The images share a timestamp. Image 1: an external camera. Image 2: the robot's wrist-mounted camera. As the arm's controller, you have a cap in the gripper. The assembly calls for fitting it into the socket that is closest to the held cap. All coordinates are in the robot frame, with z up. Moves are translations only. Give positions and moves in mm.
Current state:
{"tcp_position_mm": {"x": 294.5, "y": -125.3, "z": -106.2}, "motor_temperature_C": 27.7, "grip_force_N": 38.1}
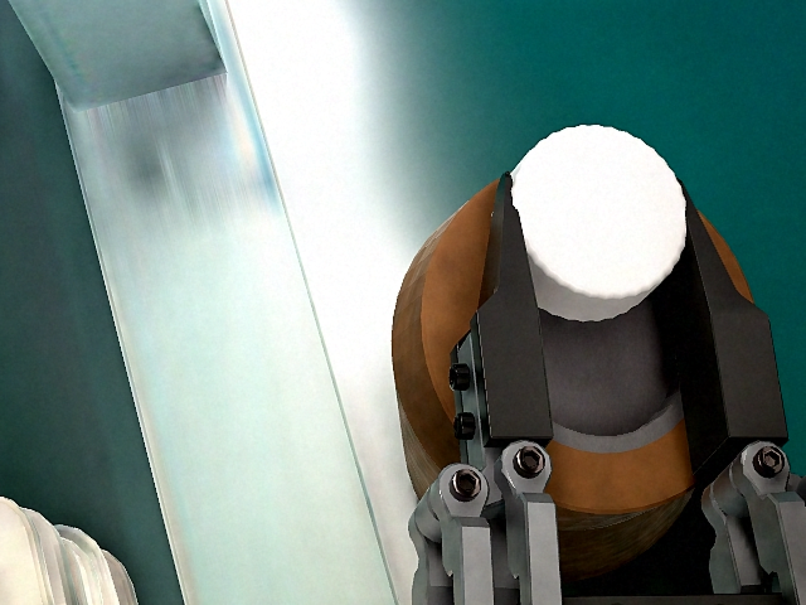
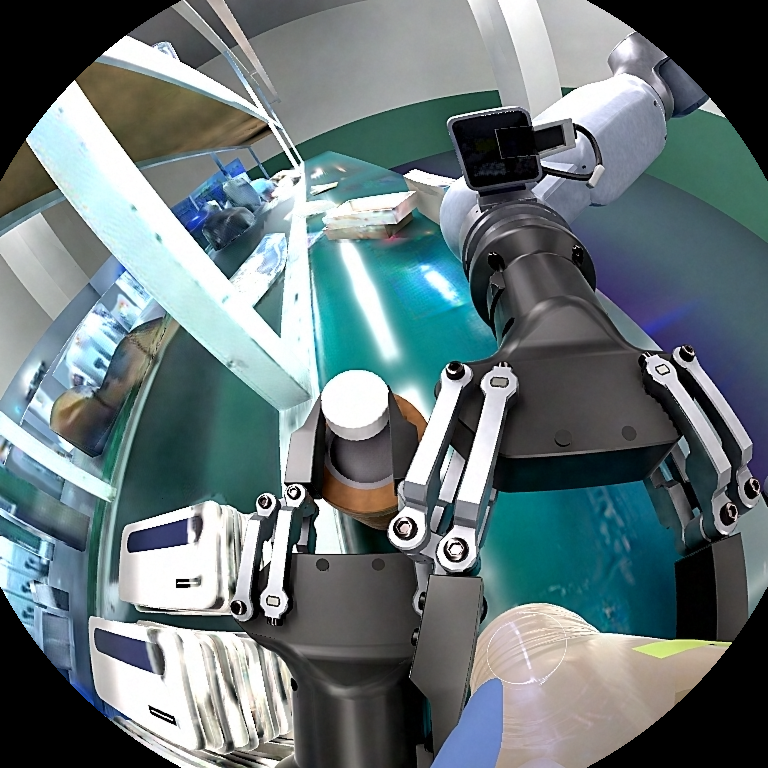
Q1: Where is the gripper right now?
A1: {"x": 294.5, "y": -125.3, "z": -106.2}
